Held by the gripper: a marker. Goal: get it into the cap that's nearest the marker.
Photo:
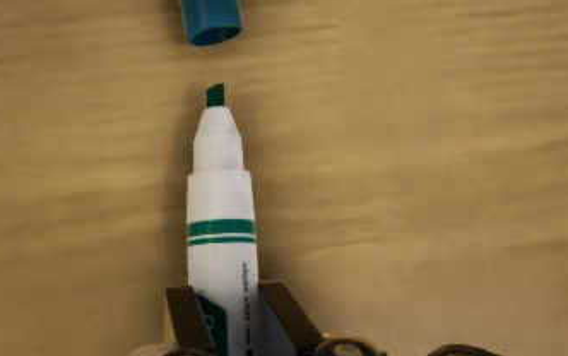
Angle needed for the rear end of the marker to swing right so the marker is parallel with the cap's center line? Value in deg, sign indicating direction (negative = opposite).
7

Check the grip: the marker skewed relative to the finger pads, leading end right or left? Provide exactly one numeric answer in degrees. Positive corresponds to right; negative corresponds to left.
2

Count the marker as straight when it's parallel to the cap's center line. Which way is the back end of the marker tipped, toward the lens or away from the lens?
Toward the lens

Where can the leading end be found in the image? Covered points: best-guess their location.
(216, 82)

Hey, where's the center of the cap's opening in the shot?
(214, 36)

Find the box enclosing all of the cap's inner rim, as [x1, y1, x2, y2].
[189, 25, 240, 45]

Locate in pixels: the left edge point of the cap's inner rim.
(189, 42)

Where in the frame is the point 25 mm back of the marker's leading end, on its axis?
(220, 177)

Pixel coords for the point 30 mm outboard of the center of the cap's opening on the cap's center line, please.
(234, 150)

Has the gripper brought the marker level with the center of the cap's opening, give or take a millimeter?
no

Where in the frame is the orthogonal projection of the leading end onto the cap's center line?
(222, 80)

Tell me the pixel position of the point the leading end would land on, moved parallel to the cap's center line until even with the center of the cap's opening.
(208, 37)
